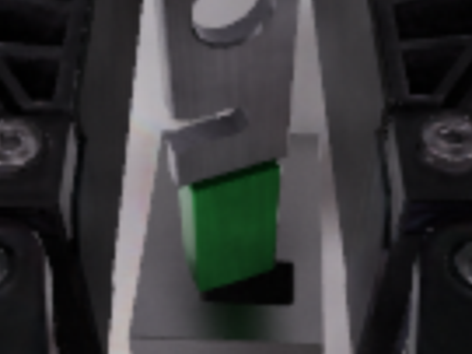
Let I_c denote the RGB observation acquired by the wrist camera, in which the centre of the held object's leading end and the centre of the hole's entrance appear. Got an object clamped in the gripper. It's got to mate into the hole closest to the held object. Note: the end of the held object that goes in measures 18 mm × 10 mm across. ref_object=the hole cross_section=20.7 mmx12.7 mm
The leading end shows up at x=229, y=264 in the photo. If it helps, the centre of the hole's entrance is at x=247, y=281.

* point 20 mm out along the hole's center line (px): x=248, y=219
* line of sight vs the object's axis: 33.7°
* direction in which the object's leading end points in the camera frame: [0.04, 0.57, 0.82]
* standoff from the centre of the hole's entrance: 3.8 mm
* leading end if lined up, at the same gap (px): x=247, y=270
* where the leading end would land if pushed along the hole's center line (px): x=229, y=275
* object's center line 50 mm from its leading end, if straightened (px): x=226, y=82
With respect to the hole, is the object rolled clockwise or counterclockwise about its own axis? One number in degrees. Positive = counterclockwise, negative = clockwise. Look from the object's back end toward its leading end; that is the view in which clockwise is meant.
23.6
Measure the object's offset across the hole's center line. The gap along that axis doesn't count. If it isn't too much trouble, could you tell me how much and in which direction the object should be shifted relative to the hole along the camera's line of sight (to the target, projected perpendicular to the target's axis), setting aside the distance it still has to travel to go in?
1.7 mm toward the camera
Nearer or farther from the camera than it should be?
farther
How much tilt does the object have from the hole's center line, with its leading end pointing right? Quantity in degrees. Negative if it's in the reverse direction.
-0.4
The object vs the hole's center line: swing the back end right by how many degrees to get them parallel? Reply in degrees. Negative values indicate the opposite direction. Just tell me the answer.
-0.4
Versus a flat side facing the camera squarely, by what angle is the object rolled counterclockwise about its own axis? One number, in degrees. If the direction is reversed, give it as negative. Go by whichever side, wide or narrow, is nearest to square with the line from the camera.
20.0
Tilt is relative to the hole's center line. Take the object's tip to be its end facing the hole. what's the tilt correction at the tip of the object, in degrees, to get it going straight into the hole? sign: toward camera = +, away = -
+6.6°
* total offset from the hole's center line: 4.3 mm
